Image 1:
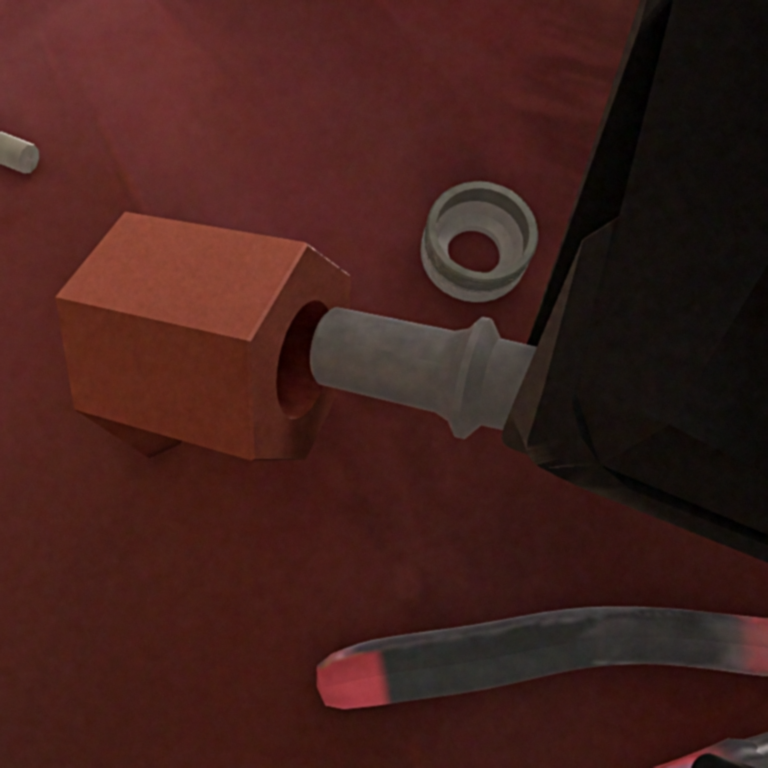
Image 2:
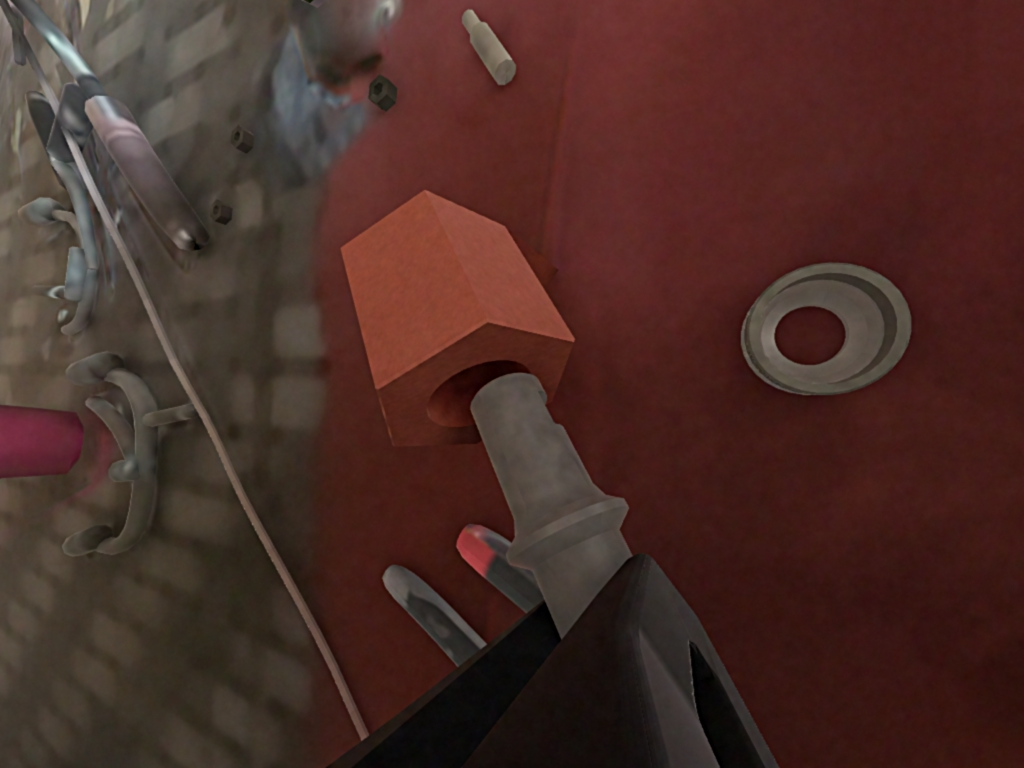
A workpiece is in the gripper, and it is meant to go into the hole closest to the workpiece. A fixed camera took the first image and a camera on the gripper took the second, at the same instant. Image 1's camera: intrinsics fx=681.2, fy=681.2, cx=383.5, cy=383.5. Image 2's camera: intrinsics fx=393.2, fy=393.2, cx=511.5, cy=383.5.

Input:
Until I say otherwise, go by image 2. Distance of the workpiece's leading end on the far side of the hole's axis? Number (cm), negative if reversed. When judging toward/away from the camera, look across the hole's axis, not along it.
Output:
-0.1
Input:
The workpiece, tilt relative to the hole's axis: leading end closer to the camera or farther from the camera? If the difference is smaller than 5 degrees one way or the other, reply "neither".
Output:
neither
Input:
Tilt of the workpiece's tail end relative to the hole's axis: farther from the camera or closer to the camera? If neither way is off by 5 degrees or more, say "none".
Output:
none
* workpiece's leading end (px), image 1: (325, 345)
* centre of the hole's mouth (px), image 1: (306, 360)
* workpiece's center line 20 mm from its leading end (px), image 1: (416, 365)
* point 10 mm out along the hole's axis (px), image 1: (351, 370)
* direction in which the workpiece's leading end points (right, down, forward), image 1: [-0.93, -0.22, 0.30]
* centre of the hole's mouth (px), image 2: (480, 396)
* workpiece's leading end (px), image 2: (504, 393)
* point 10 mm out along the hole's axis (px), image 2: (496, 434)
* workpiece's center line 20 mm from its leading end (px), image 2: (541, 474)
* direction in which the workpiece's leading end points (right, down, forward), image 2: [-0.38, -0.79, 0.49]
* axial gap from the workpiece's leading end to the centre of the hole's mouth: 0.2 cm
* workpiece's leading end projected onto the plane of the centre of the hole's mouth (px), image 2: (500, 386)
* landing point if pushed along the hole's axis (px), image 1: (317, 343)
